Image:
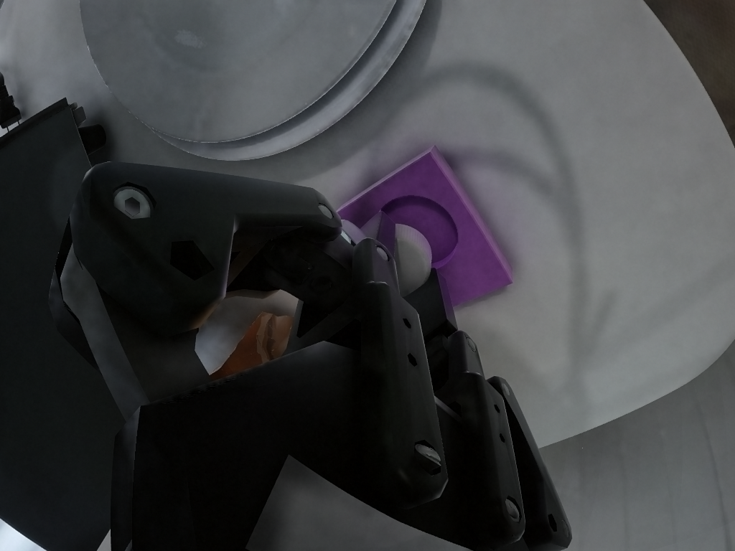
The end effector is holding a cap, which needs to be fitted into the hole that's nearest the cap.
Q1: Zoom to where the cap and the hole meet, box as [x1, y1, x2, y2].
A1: [320, 170, 500, 350]
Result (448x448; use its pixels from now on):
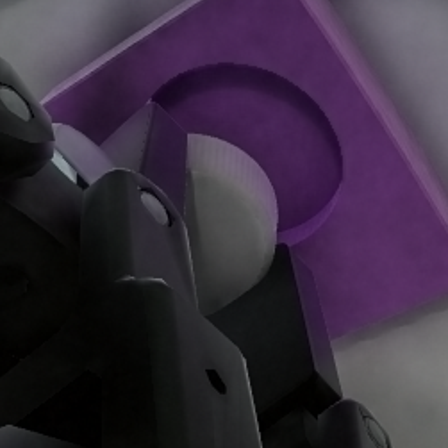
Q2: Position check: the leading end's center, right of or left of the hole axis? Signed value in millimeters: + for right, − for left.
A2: -3
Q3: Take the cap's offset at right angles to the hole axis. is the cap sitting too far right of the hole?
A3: no
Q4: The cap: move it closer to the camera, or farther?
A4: Closer
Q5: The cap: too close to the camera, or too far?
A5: Too far
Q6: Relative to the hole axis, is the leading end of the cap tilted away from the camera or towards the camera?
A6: away
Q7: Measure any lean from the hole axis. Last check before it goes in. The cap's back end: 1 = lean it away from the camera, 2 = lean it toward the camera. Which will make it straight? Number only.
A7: 1
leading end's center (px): [187, 213]
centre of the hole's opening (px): [235, 163]
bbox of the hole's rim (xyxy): [133, 63, 342, 253]
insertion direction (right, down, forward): [0.32, -0.55, 0.77]
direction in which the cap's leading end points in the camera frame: [0.11, -0.56, 0.82]
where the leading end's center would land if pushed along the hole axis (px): [194, 199]
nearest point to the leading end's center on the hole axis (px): [229, 177]
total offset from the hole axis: 10 mm
